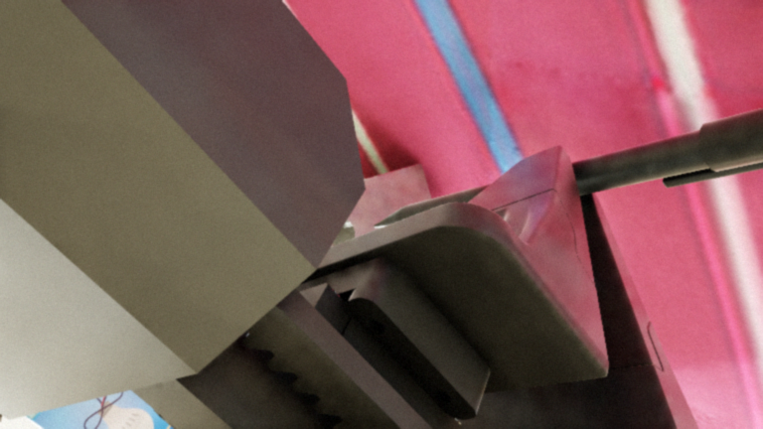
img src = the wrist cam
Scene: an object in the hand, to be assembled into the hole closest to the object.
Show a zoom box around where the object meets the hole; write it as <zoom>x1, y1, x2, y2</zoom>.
<zoom>320, 170, 430, 280</zoom>
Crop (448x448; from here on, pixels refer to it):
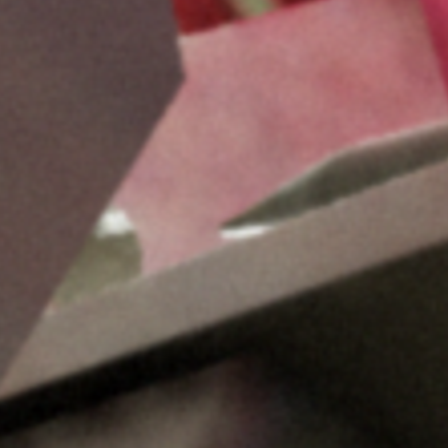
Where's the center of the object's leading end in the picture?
(222, 230)
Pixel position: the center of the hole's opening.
(89, 257)
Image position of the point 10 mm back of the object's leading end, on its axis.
(312, 209)
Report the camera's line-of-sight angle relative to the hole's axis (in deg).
30
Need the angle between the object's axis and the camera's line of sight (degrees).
39
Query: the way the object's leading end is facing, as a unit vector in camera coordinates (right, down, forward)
[-0.62, 0.16, 0.77]
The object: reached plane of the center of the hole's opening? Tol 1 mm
no
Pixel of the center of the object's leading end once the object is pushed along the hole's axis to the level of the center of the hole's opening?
(128, 250)
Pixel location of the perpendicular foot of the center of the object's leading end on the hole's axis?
(183, 238)
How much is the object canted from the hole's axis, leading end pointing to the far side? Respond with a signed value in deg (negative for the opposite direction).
-6
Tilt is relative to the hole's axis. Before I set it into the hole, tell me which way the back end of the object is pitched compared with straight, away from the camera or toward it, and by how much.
Away from the camera by 6°
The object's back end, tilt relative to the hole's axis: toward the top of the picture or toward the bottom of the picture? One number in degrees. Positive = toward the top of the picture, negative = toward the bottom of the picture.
1
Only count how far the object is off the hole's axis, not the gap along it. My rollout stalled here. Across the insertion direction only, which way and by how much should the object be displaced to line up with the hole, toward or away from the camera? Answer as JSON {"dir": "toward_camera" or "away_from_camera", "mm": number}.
{"dir": "toward_camera", "mm": 3.4}
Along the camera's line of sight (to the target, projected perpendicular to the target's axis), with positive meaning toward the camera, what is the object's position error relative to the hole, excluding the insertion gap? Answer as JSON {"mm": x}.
{"mm": -3.4}
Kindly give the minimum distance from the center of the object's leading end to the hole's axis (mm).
3.4
